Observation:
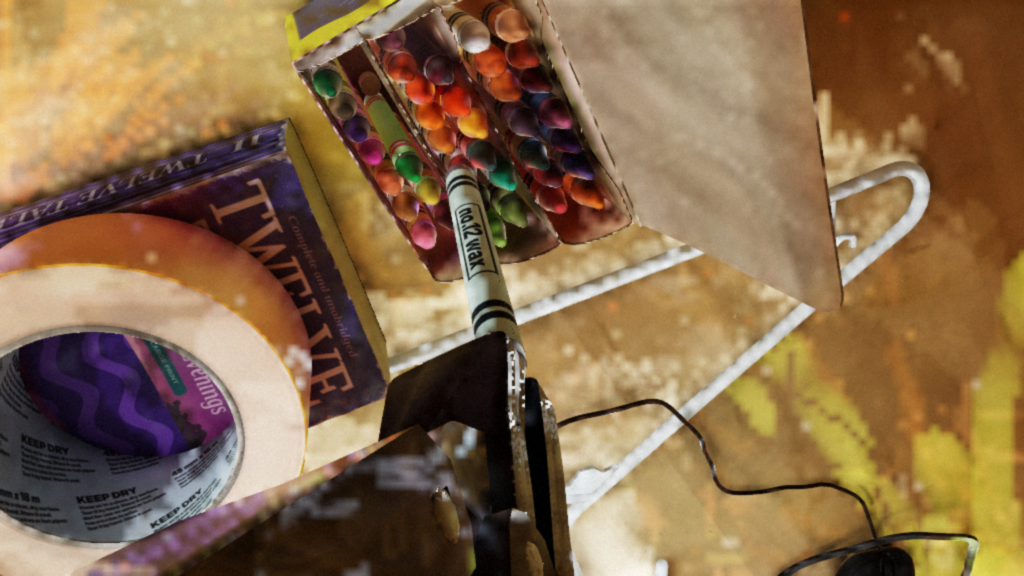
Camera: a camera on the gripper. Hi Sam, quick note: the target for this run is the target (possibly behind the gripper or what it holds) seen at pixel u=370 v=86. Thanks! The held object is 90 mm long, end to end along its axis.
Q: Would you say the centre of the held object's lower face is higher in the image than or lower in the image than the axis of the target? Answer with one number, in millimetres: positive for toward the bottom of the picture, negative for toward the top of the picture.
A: 3
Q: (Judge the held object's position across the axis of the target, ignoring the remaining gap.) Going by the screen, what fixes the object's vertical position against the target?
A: Bring it higher
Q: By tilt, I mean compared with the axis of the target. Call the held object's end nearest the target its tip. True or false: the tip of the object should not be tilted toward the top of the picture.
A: True
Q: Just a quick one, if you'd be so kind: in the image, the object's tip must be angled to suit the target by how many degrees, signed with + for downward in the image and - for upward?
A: +3.3°
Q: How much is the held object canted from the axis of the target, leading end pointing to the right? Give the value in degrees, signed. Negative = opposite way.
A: 8.0
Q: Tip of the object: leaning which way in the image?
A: Right
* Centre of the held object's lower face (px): (459, 177)
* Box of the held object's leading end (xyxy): [445, 163, 474, 190]
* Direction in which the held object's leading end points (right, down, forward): [-0.15, -0.51, 0.84]
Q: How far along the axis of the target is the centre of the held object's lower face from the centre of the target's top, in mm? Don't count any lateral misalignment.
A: Can't tell exactly from nearly end-on: probably 76 to 105 mm. A look from the side would settle it.
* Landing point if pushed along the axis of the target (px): (399, 91)
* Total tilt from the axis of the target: 8.6°
